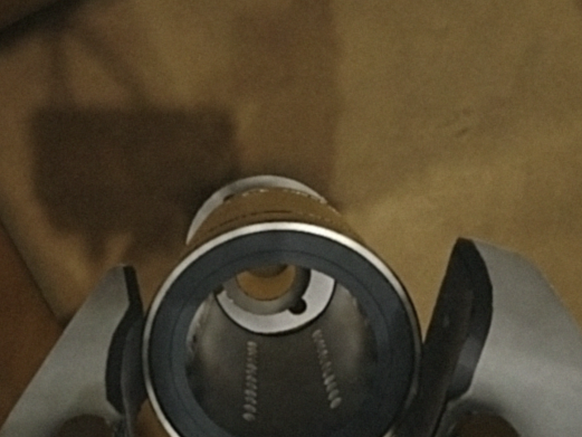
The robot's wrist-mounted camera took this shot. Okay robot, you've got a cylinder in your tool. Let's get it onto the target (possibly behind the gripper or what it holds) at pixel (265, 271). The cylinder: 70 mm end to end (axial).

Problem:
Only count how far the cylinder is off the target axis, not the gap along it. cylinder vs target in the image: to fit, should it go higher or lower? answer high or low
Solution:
low
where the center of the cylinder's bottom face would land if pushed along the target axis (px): (273, 265)
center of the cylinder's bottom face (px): (273, 275)
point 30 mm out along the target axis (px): (264, 301)
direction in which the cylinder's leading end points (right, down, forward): [0.03, -0.21, 0.98]
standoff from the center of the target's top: 11.1 mm

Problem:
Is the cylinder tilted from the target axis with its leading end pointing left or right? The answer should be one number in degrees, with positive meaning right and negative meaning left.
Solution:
-1

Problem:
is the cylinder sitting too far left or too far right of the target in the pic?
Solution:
too far right

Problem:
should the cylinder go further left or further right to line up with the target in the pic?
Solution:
further left

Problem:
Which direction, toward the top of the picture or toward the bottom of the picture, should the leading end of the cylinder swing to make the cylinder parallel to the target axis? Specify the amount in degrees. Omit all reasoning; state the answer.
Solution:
up, 3 degrees

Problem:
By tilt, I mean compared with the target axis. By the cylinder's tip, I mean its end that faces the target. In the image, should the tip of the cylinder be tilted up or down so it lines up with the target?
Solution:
up
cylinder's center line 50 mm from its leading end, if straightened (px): (275, 338)
